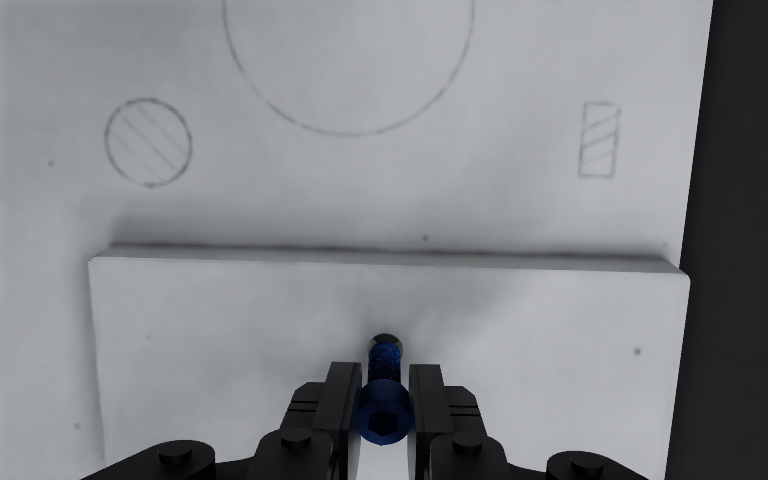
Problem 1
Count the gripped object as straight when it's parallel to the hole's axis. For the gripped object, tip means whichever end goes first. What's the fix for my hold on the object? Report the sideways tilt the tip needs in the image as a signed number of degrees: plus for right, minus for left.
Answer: 1.9°
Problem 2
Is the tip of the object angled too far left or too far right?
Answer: Too far left
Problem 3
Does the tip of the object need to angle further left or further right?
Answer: Further right
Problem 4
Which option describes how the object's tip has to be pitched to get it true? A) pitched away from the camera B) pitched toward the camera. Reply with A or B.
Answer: A
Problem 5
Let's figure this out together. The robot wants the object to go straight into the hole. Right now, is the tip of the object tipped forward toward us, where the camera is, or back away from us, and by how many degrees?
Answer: Forward toward us, 9.1 degrees.
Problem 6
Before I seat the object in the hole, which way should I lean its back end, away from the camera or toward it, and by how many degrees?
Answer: Toward the camera, by 9.1 degrees.
